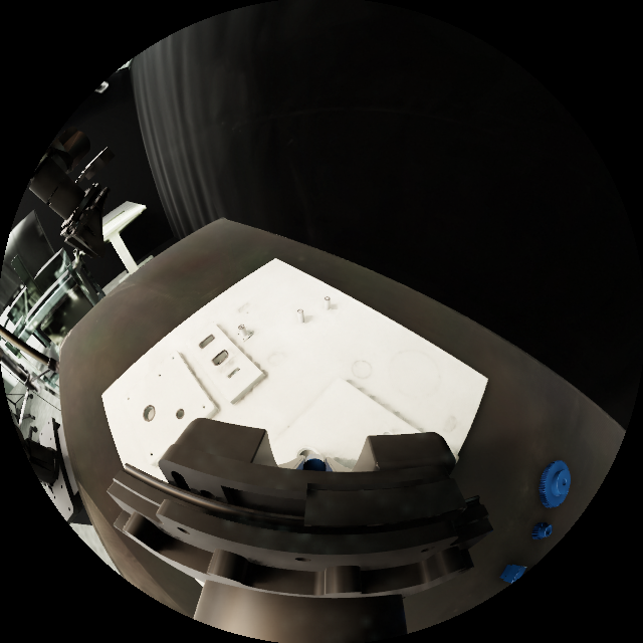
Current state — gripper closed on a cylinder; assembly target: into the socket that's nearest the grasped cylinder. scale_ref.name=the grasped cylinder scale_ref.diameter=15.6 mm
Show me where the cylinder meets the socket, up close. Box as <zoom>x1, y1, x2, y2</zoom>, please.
<zoom>260, 410, 370, 520</zoom>
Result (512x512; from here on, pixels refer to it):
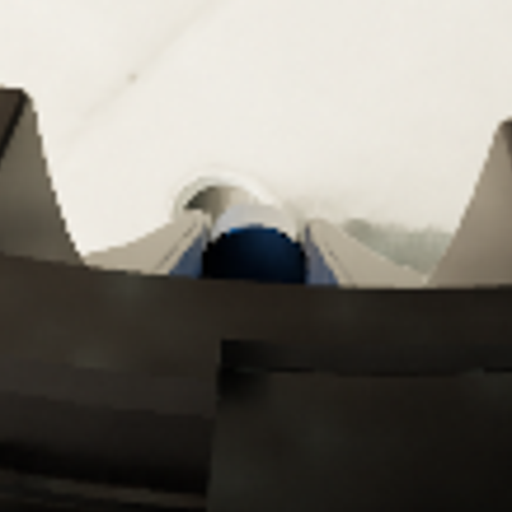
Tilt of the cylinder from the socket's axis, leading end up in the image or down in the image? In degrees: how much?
10 deg up
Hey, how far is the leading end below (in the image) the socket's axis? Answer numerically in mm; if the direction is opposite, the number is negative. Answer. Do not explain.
+5
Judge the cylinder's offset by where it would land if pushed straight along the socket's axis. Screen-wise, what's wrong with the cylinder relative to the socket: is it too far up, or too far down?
It's too far down on the screen.
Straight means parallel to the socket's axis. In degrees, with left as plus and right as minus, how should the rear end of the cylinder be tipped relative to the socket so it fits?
+4°
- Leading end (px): [253, 242]
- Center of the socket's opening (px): [217, 217]
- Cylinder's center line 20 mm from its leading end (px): [254, 254]
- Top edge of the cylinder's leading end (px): [254, 201]
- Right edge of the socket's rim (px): [263, 217]
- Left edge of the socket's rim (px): [171, 215]
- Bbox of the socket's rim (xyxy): [172, 174, 263, 259]
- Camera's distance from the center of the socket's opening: 20.7 cm
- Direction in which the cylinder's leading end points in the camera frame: [-0.03, 0.50, 0.87]
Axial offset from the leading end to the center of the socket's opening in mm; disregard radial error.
Unclear when looking along the axis: probably 0 to 18 mm. A look from the side would settle it.
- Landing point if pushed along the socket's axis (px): [256, 244]
